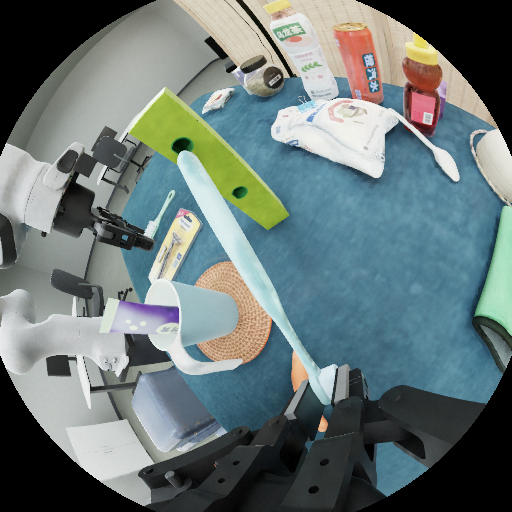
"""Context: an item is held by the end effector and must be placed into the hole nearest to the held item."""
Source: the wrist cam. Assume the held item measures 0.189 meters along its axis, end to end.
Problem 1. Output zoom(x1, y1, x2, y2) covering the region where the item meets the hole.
zoom(130, 130, 230, 230)
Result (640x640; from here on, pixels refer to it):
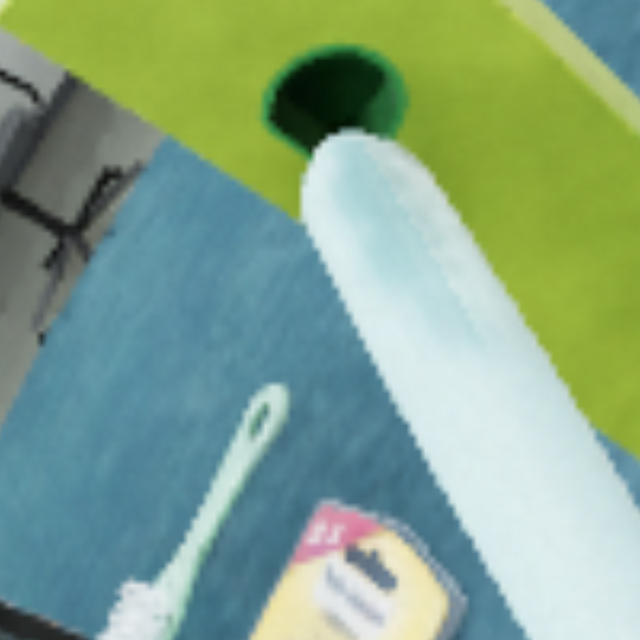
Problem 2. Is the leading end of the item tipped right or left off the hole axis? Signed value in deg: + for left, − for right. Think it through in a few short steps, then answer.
Leading end at [340, 155]
50 mm back along its center line: [533, 492]
If it were straight, that would be at [397, 439]
The difference has a component of 127.4 px right
At about 11.62 px/mm, that's 127.4 / 11.62 = 11.0 mm
Its rear end leans asin(11.0 / 50) = 13° that way, so its leading end points left
Answer: +13
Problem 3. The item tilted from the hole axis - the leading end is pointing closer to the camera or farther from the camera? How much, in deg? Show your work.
Leading end at [340, 155]
50 mm back along its center line: [533, 492]
If it were straight, that would be at [397, 439]
The difference has a component of 108.0 px farther from the camera
At about 8.34 px/mm, that's 108.0 / 8.34 = 12.9 mm
Its rear end leans asin(12.9 / 50) = 15° that way, so its leading end points closer to the camera
Answer: closer, 15 deg
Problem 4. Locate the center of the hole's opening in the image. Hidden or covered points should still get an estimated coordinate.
[333, 110]
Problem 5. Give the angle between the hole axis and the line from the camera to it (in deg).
26 deg
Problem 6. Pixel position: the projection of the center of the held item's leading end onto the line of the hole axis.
[341, 152]
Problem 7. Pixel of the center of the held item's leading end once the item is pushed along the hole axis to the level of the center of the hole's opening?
[333, 113]
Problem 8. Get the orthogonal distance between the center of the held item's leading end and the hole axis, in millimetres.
0.4 mm
